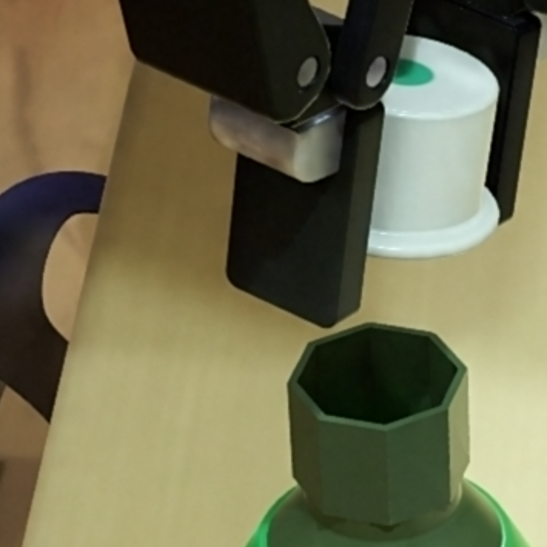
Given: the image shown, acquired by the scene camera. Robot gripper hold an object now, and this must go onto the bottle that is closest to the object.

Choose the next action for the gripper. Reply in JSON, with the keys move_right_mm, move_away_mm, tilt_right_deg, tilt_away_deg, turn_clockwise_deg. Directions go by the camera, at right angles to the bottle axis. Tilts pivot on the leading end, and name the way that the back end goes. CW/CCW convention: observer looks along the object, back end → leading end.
{"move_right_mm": -1.9, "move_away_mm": 1.5, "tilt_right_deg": -9, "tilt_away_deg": -8, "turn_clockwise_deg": 0}
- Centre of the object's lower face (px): (382, 208)
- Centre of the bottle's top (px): (377, 375)
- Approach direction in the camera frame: [0.02, 0.77, 0.64]
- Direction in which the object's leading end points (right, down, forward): [-0.13, 0.85, 0.51]
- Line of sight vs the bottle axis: 53°
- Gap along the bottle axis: 33.8 mm
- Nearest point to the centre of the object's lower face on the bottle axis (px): (370, 203)
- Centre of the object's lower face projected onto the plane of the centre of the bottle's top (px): (388, 380)
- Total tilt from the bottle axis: 12°
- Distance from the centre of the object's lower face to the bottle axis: 2.4 mm
